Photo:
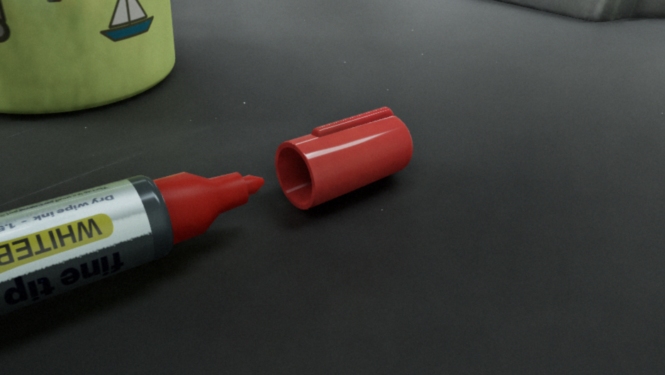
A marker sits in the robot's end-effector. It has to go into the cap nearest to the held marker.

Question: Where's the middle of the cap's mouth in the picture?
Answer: [294, 176]
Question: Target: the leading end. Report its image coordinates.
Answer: [263, 180]
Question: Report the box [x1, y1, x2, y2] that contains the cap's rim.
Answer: [277, 147, 311, 204]
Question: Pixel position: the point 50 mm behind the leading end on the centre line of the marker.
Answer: [35, 252]
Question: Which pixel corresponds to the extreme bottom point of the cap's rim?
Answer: [304, 204]
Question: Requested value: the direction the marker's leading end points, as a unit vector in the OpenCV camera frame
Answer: [0.80, -0.27, 0.53]
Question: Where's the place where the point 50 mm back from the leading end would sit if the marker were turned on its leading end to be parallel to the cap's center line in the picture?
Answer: [37, 258]
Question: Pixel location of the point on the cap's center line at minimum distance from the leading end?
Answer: [260, 187]
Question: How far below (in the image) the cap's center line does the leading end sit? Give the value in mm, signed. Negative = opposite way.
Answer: -1
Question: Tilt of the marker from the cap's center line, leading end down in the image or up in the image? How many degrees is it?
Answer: down, 1.4 degrees
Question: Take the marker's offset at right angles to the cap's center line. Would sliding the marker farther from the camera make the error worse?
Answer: No
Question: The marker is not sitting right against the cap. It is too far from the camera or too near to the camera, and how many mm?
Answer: Too near to the camera, by 3 mm.
